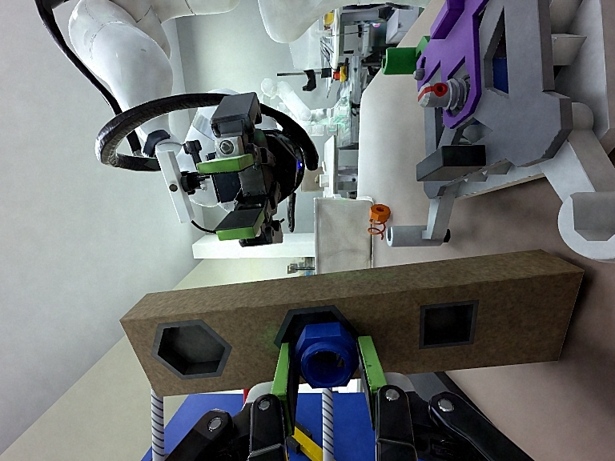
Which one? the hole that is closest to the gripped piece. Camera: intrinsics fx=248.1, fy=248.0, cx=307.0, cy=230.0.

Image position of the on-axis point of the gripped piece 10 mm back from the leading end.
(326, 360)

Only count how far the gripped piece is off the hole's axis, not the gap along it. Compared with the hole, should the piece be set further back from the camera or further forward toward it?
Further forward

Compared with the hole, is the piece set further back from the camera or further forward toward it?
Further back

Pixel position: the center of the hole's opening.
(316, 338)

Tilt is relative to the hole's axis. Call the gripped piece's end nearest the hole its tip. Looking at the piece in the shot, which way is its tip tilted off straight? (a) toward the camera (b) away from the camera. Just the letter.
b

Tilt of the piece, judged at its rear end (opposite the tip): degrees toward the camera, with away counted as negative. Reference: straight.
7°

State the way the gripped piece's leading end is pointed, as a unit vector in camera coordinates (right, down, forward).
[0.04, -0.24, 0.97]

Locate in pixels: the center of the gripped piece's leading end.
(325, 347)

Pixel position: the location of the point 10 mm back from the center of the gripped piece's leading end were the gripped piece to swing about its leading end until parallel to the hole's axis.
(326, 361)

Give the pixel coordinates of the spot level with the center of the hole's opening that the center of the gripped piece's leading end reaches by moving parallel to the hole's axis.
(325, 341)

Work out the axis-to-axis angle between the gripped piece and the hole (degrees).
7
